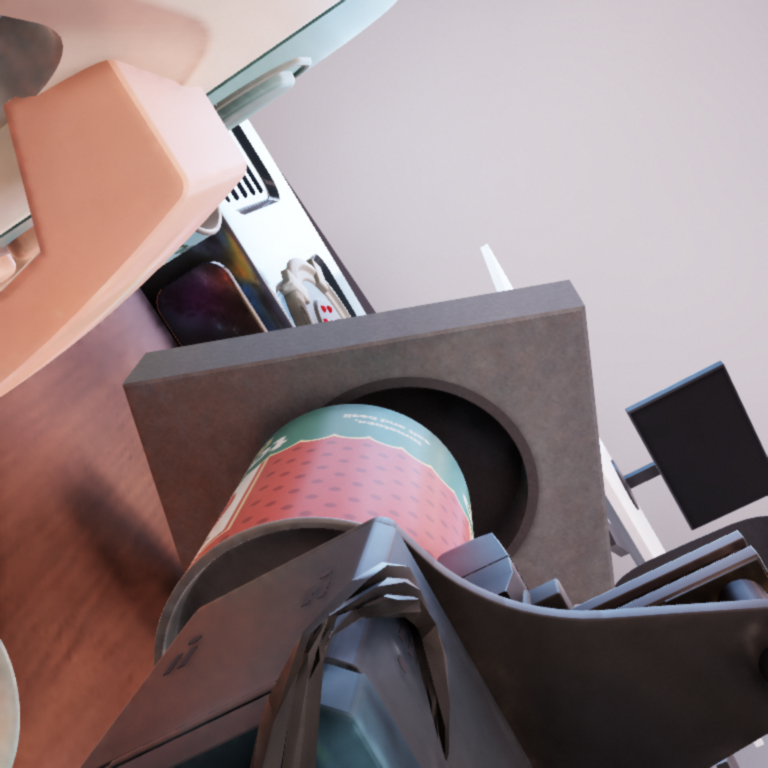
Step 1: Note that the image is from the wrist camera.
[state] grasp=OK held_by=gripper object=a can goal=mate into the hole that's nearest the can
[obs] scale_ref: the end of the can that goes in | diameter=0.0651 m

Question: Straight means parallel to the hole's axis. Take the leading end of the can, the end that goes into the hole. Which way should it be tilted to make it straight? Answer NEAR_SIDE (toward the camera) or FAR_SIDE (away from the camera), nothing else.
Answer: NEAR_SIDE

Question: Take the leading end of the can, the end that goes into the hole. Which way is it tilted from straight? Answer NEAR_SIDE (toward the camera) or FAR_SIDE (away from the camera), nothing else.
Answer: FAR_SIDE

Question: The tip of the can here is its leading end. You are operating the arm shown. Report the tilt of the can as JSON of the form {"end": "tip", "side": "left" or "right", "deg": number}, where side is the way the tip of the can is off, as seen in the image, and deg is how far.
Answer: {"end": "tip", "side": "right", "deg": 2.3}

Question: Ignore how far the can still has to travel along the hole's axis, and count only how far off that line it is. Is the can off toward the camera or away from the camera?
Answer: away from the camera

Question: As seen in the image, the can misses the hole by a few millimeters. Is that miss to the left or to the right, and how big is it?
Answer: To the left, 15.2 mm

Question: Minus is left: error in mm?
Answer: -15.2 mm
